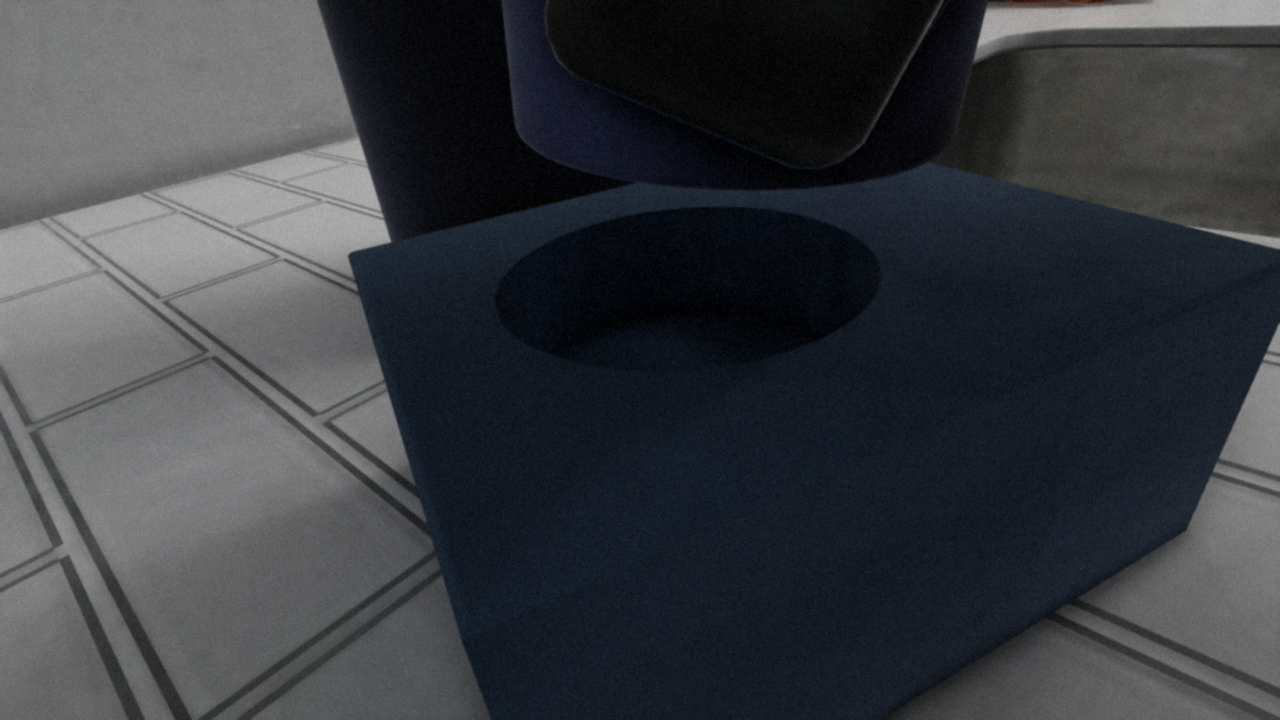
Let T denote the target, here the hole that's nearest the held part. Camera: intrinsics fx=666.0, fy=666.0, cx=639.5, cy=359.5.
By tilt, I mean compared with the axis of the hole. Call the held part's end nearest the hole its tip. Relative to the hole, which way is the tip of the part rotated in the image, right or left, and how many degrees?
Left, 5 degrees
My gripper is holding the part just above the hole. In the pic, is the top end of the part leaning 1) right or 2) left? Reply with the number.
1
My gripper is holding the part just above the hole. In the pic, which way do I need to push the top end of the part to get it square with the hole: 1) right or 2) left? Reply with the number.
2
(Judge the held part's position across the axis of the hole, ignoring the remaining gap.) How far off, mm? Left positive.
-5.6 mm
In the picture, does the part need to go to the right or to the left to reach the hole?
It needs to go to the left.
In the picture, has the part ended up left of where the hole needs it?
No
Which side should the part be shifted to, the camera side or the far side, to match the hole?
The far side, 0.6 mm.
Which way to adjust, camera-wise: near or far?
Far.
